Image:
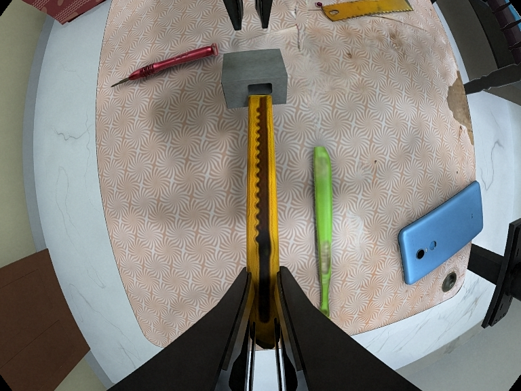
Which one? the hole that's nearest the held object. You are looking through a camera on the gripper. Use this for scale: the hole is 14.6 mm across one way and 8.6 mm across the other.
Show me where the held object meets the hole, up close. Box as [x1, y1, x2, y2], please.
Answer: [210, 70, 310, 170]
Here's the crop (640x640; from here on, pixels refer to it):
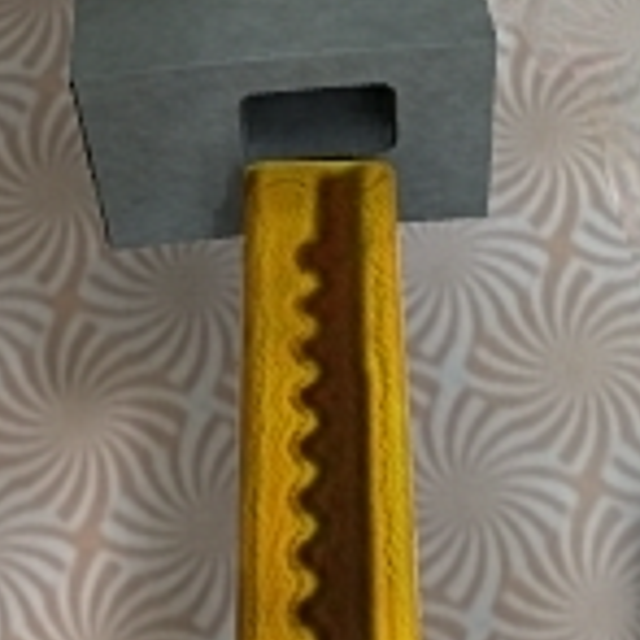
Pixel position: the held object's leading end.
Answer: (319, 183)
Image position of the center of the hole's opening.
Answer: (318, 123)
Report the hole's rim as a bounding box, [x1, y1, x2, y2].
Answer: [235, 82, 398, 164]
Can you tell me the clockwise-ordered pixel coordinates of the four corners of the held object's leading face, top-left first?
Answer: (243, 156), (394, 154), (391, 211), (247, 213)
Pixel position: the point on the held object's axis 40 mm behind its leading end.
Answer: (325, 542)
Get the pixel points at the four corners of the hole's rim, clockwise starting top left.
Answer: (235, 95), (397, 82), (398, 151), (244, 164)
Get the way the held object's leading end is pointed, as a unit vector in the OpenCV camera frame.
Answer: [-0.01, -0.94, 0.34]
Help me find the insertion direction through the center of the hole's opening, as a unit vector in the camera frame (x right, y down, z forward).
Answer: [-0.07, -0.92, 0.39]
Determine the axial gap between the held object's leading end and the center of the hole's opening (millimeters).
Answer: 2.7 mm
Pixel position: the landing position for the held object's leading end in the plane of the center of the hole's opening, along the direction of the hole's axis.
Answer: (317, 166)
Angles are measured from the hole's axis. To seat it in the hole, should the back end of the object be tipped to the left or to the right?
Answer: right
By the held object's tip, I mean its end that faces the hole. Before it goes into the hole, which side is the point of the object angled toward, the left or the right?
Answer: It's angled toward the right.
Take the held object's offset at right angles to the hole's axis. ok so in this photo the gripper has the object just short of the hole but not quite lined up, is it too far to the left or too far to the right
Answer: too far to the left
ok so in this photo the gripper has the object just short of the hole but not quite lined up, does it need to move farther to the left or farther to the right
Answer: farther to the right
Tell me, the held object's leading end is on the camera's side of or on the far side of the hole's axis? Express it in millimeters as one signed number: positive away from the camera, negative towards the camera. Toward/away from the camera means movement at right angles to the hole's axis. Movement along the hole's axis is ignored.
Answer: 5.3
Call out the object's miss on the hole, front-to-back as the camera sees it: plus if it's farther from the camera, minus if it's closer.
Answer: +5.3 mm
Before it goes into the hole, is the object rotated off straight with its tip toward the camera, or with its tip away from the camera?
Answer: It's rotated with its tip toward the camera.
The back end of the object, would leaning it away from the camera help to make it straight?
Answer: No
